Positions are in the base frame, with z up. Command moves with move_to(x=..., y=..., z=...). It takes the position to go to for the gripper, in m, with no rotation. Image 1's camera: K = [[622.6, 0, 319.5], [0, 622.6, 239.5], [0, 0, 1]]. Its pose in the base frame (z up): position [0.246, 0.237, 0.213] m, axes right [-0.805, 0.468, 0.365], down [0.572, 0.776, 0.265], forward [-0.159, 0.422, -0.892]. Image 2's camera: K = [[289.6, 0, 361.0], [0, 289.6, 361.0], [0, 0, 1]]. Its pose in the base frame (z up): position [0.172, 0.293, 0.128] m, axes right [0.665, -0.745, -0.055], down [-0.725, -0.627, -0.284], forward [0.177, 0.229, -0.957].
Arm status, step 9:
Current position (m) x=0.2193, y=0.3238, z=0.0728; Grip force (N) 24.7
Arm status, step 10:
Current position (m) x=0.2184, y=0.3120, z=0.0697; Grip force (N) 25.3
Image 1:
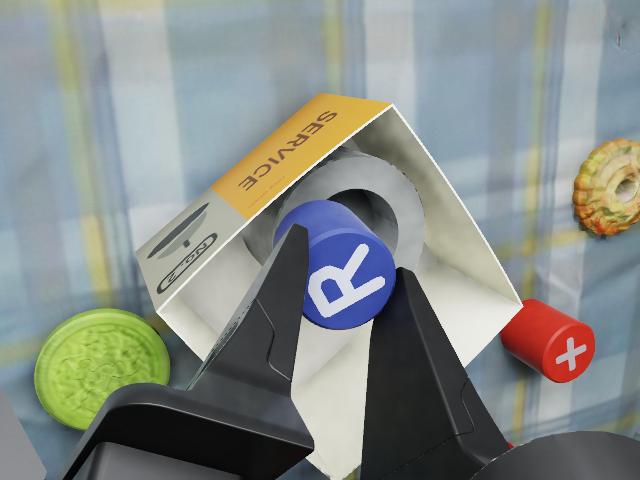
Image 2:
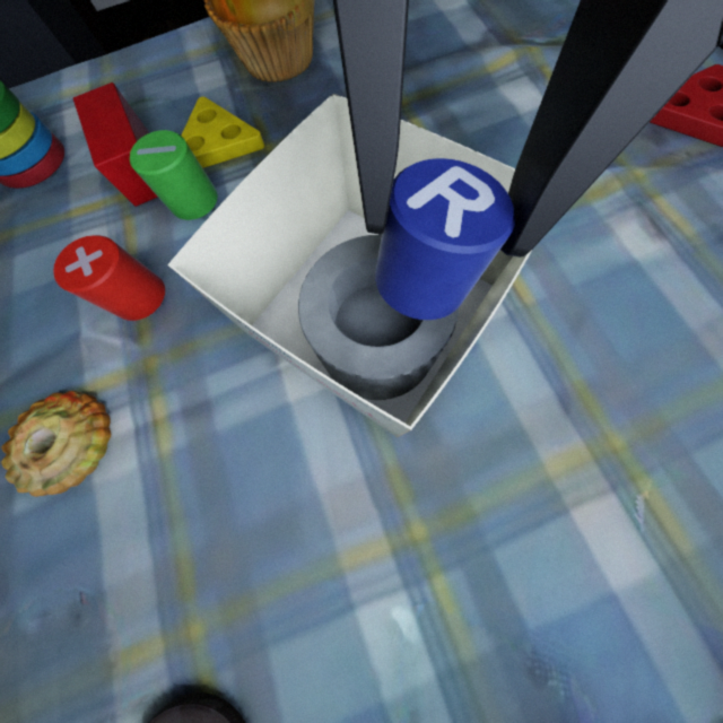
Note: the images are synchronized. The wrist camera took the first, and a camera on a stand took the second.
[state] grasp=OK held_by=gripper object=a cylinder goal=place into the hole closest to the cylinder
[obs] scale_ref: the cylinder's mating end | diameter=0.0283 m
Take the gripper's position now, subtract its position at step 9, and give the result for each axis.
x=-0.0009, y=-0.0118, z=-0.0031

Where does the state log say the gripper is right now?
x=0.2184, y=0.3120, z=0.0697

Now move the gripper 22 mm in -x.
move_to(x=0.1964, y=0.3120, z=0.0697)

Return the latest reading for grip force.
25.3 N

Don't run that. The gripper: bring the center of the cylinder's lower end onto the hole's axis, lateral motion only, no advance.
move_to(x=0.2074, y=0.3199, z=0.0697)
